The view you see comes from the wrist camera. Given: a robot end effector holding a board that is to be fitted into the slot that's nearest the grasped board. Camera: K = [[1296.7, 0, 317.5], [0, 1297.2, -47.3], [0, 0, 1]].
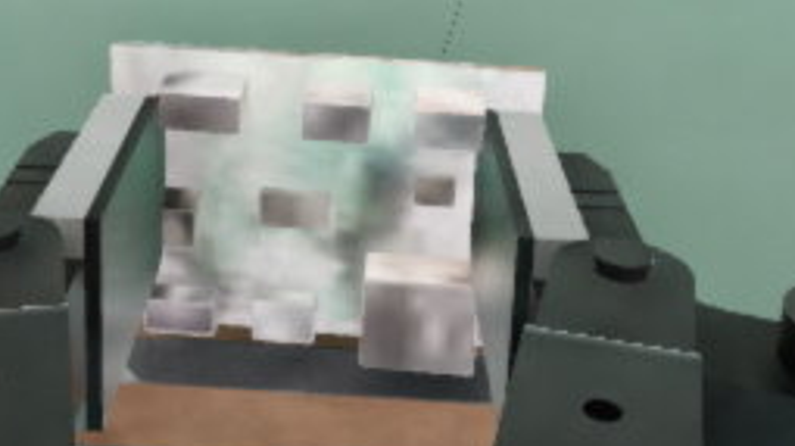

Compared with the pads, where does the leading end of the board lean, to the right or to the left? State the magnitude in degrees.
0°

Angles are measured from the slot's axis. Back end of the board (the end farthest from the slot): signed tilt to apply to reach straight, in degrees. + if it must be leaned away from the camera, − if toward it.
10°

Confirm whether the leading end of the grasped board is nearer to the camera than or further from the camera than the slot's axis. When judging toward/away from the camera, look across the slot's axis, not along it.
Further

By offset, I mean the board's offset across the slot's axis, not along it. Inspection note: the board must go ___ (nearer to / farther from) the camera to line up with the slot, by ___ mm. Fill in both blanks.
Nearer to, 2.4 mm

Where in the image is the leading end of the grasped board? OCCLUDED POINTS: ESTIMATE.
[314, 346]

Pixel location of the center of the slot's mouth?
[314, 369]

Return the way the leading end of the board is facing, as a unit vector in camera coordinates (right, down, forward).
[-0.03, 0.95, 0.32]

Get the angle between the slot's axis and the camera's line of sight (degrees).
64

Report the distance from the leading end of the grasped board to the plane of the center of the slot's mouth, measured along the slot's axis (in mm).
1.9

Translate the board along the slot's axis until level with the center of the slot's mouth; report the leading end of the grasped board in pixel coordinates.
[313, 360]

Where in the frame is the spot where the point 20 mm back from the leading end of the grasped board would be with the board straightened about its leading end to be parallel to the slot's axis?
[316, 194]
